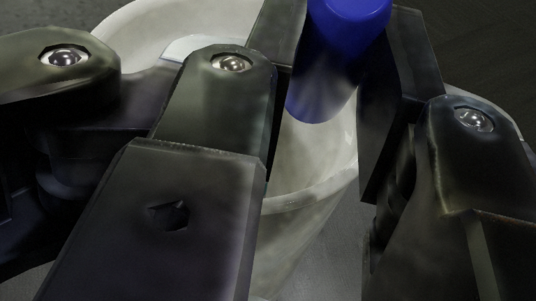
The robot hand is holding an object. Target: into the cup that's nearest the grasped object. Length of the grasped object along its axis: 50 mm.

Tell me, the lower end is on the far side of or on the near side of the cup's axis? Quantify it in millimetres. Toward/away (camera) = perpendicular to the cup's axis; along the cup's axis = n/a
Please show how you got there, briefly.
Lower end at (314, 92), cup at (235, 73)
Gap along the axis ≈ 6.2 mm
Pushed straight in, it lands at (310, 108)
Its miss has a component of 20.4 px to the near side
Scale that way ≈ 2.5 px/mm
Offset = 20.4 / 2.5 = 8.2 mm
=> Near side, 8.2 mm
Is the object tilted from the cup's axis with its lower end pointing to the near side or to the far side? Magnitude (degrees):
Far side, 26°
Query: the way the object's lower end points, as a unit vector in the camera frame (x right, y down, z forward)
[-0.05, 0.22, 0.97]
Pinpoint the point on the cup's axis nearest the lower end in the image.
(237, 57)
